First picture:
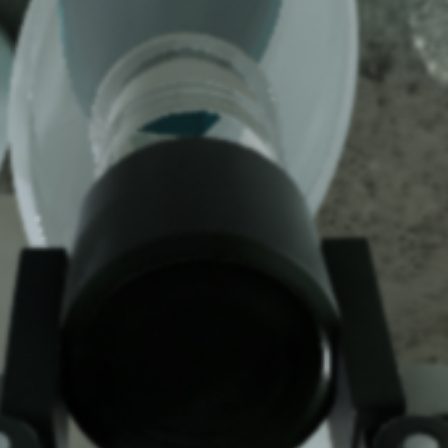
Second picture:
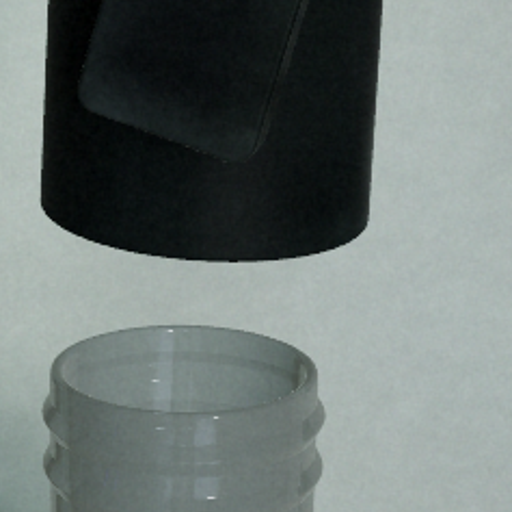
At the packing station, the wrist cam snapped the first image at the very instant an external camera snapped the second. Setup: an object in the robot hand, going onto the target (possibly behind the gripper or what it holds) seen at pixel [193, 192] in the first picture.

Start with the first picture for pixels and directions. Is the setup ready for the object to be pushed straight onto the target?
No. Tilt the object's tail end 3° nearer to the camera, pivoting on its leading end. Shift the object 2.4 mm nearer to the camera. Then slide it straight on.

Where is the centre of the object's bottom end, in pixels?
(193,248)

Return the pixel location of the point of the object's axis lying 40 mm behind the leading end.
(202,369)

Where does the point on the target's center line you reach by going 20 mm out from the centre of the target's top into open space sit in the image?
(196,233)

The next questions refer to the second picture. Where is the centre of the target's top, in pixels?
(183,366)

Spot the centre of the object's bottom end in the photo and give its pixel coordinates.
(203,211)

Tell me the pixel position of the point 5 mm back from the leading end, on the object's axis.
(205,173)

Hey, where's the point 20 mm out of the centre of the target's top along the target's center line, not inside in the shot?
(185,216)

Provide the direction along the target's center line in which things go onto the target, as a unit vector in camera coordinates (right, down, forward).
[0.01, 0.95, 0.31]

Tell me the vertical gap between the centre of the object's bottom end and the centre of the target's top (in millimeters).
21.0 mm

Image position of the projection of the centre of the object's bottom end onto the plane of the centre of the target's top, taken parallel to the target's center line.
(201,369)

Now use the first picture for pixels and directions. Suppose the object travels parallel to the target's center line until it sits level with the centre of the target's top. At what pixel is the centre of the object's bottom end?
(190,205)
